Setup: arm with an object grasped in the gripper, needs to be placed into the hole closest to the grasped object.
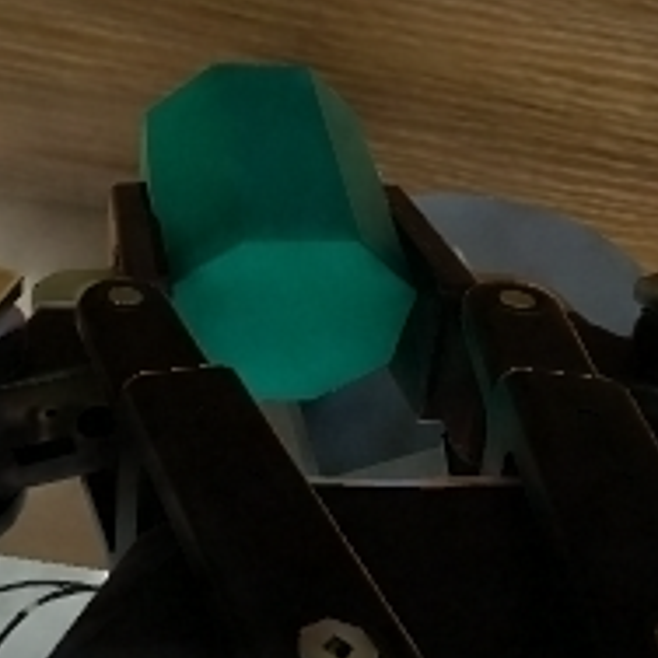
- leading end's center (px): (327, 282)
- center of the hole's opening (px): (390, 354)
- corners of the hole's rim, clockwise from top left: (261, 310), (458, 245), (558, 412), (308, 484)
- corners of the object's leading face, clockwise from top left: (266, 222), (347, 174), (405, 357), (304, 405)
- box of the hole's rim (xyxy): [261, 245, 558, 484]
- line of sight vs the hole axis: 44.5 deg
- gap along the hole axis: 19.7 mm
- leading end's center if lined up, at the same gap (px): (361, 273)
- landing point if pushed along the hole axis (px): (357, 361)

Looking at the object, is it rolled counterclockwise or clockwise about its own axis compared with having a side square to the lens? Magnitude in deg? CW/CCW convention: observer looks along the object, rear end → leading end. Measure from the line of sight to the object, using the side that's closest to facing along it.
28.0 deg clockwise

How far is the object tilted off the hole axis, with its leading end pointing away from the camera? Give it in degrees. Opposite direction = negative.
+8.9

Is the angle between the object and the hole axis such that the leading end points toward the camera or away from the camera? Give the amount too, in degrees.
8.9 deg away

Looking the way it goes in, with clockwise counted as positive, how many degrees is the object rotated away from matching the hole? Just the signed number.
+6.8

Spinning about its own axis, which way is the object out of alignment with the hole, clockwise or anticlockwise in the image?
It's out clockwise.

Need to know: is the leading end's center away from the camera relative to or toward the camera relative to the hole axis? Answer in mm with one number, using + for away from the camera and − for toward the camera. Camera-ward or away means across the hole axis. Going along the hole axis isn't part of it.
+0.6

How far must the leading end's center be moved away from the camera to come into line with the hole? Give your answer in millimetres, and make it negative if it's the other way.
-0.6

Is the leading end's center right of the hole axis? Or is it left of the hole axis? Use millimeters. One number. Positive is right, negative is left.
-5.8
